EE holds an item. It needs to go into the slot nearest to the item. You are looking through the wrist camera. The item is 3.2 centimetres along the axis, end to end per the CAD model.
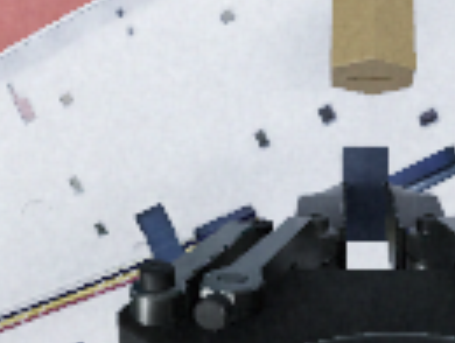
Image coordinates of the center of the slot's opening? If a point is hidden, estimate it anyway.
(372, 78)

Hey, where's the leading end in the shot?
(365, 146)

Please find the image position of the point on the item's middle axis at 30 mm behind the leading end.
(364, 237)

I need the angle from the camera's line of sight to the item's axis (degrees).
77°

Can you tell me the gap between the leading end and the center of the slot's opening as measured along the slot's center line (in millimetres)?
25 mm

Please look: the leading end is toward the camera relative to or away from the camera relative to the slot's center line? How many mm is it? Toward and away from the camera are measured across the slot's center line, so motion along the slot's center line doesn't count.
Unclear from this view: probably between 11 mm toward and 2 mm away. A closer look or another angle would help.
